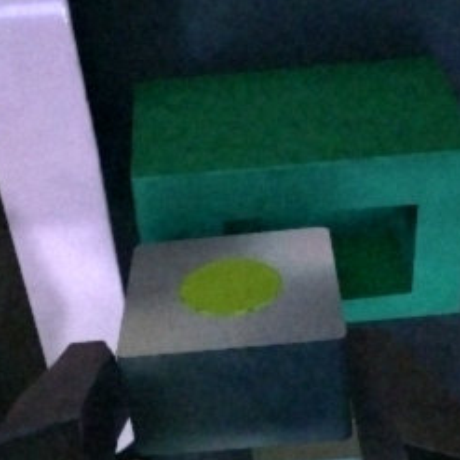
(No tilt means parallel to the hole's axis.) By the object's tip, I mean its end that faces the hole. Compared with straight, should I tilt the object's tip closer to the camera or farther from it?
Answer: Closer to the camera.

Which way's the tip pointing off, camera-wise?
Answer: Away from the camera.

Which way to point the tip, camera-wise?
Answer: Toward the camera.

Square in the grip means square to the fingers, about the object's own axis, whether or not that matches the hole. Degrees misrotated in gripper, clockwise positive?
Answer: -6°

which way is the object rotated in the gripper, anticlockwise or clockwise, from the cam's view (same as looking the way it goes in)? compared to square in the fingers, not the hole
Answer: anticlockwise

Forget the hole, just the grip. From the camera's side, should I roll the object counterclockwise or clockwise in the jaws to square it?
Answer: clockwise

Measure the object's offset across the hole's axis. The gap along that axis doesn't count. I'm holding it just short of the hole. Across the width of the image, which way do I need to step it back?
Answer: To the right.

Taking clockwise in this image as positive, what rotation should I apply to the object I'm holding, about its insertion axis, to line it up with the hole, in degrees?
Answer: +3°

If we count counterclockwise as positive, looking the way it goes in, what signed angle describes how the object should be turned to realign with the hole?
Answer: -3°

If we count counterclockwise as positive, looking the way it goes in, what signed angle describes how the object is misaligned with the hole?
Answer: 3°

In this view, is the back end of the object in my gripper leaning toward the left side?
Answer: Yes
